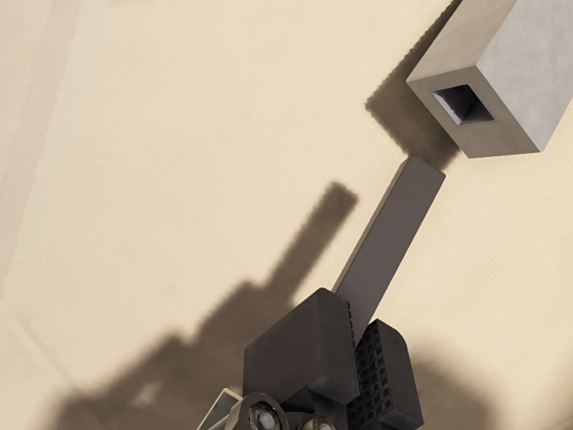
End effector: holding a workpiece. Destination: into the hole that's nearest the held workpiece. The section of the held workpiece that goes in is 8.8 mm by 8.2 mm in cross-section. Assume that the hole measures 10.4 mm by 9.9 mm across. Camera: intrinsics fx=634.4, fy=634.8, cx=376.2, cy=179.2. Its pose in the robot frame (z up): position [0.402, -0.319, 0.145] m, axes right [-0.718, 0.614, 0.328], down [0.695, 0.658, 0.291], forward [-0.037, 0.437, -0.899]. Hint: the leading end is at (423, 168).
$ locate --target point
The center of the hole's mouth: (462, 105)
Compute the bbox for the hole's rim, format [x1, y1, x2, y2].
[431, 83, 495, 125]

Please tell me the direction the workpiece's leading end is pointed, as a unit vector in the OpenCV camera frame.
[0.49, -0.84, 0.24]

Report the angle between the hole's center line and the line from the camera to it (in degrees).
55 degrees

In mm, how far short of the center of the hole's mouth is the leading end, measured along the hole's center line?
16.8 mm

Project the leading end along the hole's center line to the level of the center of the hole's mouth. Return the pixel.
(463, 105)

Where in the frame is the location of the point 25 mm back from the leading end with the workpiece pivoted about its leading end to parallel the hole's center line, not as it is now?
(354, 276)

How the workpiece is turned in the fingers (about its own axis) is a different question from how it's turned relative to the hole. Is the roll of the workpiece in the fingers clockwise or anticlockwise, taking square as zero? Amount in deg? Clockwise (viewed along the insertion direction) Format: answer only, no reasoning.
anticlockwise, 28 degrees

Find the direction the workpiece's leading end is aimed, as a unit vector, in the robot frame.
[-0.94, -0.15, -0.30]

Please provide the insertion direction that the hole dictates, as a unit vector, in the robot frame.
[-0.90, 0.00, -0.43]

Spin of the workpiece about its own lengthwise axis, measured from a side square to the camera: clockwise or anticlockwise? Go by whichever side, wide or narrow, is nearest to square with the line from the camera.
clockwise

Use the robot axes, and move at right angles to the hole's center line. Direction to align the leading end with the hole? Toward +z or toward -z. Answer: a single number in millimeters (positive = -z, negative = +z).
0.3

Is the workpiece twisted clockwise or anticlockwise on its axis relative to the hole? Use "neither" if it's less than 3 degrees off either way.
anticlockwise

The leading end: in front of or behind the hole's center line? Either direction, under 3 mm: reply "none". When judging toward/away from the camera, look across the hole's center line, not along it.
none

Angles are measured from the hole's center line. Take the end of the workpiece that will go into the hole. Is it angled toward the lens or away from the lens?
Toward the lens

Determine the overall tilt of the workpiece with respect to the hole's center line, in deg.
12 degrees
